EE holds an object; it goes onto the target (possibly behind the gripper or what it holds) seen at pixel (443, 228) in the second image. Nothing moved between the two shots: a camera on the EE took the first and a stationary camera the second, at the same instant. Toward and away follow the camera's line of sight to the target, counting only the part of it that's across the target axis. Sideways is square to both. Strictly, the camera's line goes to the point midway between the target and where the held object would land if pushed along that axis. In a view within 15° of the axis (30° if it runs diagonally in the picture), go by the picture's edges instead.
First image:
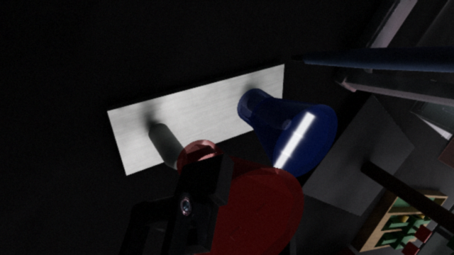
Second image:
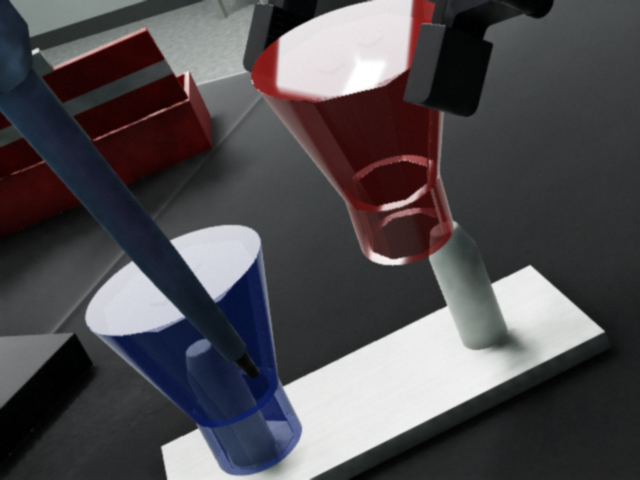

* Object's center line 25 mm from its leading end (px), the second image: (384, 161)
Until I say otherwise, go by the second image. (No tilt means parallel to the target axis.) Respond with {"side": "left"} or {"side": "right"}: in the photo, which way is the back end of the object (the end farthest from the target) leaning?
{"side": "right"}
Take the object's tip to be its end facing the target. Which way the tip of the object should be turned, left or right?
It should be turned to the right.
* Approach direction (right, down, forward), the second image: [0.37, 0.83, 0.42]
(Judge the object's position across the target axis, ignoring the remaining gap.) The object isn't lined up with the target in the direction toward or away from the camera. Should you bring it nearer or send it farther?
Farther
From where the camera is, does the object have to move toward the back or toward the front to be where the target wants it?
back
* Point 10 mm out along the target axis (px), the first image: (187, 174)
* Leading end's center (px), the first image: (199, 161)
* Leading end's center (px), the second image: (407, 235)
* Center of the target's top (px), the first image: (180, 164)
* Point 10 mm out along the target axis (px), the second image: (431, 198)
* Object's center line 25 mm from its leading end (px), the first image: (217, 182)
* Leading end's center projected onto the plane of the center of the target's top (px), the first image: (197, 158)
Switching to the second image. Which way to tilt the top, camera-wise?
Away from the camera.
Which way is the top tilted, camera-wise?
Toward the camera.
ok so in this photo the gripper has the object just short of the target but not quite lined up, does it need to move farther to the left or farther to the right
farther to the right
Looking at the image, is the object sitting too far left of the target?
Yes
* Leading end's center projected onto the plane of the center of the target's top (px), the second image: (410, 243)
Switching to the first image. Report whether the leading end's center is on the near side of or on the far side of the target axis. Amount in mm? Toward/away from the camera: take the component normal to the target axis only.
4 mm to the far side
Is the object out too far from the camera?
Yes
